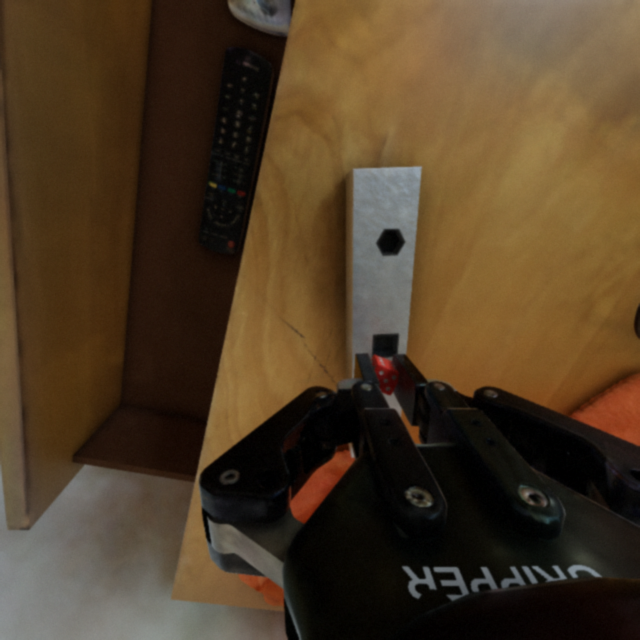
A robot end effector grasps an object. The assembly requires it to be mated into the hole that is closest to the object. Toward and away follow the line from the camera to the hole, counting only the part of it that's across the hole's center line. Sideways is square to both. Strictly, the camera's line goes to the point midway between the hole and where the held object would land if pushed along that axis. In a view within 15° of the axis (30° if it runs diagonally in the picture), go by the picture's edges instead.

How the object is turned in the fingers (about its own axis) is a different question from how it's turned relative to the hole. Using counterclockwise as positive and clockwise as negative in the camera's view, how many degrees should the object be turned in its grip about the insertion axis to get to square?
+22°
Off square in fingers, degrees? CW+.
+22°
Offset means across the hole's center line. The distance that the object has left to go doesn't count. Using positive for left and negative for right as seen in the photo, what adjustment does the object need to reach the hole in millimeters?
-9.5 mm
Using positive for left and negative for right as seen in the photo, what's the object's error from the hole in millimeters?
+9.5 mm
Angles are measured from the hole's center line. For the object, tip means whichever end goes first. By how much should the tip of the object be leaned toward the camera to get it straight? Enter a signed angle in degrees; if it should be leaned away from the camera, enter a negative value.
5°
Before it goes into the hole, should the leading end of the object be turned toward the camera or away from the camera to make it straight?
toward
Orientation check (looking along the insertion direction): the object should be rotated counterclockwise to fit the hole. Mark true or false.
True
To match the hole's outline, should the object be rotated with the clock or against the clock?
against
